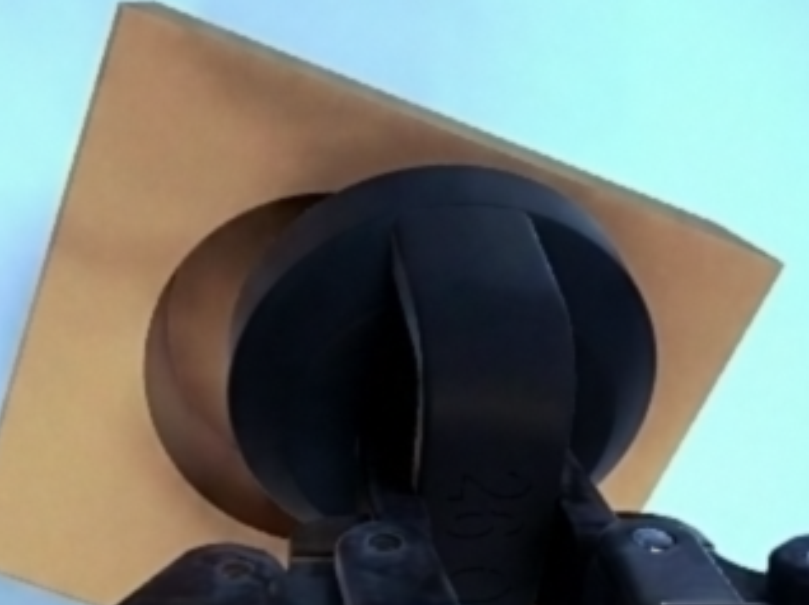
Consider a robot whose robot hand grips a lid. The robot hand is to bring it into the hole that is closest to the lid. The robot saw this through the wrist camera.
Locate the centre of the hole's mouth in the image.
(329, 380)

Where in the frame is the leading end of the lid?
(428, 352)

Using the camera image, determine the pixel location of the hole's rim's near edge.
(305, 193)

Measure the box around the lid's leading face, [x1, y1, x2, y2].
[227, 163, 632, 501]

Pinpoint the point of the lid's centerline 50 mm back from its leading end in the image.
(474, 540)

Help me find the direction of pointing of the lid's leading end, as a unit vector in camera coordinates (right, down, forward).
[-0.02, -0.60, 0.80]

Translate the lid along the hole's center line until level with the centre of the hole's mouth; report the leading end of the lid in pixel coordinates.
(423, 332)

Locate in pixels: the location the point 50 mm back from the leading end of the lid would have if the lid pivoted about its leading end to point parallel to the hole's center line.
(457, 465)

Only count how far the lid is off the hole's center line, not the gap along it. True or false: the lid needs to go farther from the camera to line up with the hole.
True

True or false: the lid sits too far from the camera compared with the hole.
False

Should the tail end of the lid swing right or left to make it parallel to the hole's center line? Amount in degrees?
Left, 2.1 degrees

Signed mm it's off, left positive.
-19.7 mm

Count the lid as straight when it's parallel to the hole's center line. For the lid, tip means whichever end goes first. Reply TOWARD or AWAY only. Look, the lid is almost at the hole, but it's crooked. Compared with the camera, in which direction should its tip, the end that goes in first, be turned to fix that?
AWAY
